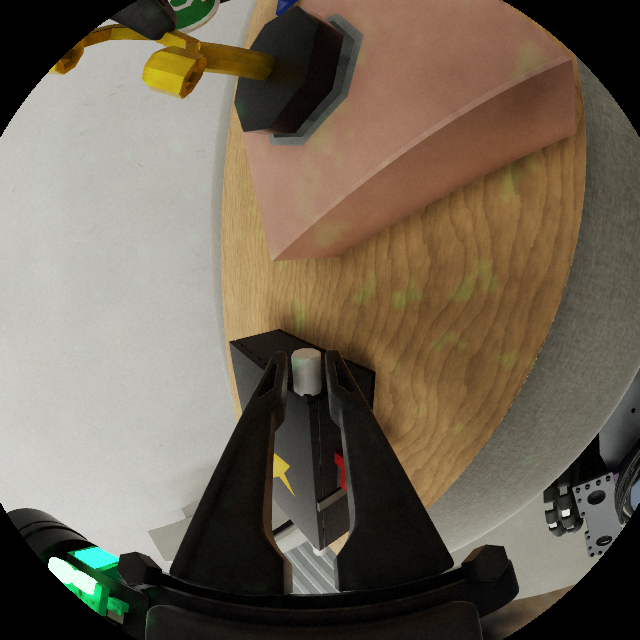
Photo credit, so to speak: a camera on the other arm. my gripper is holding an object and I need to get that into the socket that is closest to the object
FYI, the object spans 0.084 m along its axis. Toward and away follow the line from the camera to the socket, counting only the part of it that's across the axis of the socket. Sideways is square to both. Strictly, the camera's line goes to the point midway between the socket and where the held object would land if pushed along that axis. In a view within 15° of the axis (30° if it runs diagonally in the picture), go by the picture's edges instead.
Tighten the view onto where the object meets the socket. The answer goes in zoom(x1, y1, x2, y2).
zoom(160, 0, 390, 230)
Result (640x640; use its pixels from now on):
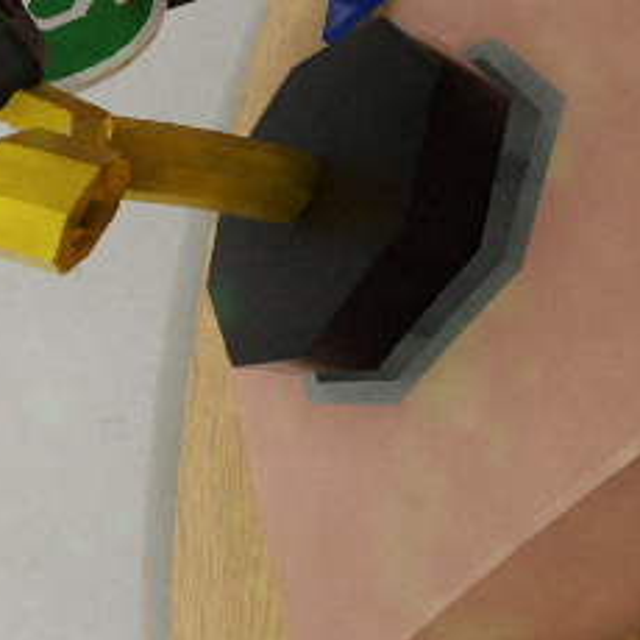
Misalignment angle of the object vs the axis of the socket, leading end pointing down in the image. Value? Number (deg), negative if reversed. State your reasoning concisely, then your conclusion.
Leading end at (368, 208)
20 mm back along its center line: (215, 171)
If it were straight, that would be at (212, 167)
The difference has a component of 3.6 px down in the image
At about 8.31 px/mm, that's 3.6 / 8.31 = 0.4 mm
Its back end leans asin(0.4 / 20) = 1° that way, so its leading end points up in the image
So: -1
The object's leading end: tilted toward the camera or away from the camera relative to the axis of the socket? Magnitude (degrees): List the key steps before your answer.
Leading end at (368, 208)
20 mm back along its center line: (215, 171)
If it were straight, that would be at (212, 167)
The difference has a component of 3.2 px toward the camera
At about 2.13 px/mm, that's 3.2 / 2.13 = 1.5 mm
Its back end leans asin(1.5 / 20) = 4° that way, so its leading end points away from the camera
So: 4° away
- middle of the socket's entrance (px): (392, 217)
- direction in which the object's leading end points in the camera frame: [0.75, -0.27, 0.60]
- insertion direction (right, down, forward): [0.78, -0.20, 0.59]
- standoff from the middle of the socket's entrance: 3.5 mm
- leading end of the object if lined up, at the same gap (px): (368, 209)
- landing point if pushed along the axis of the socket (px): (391, 216)
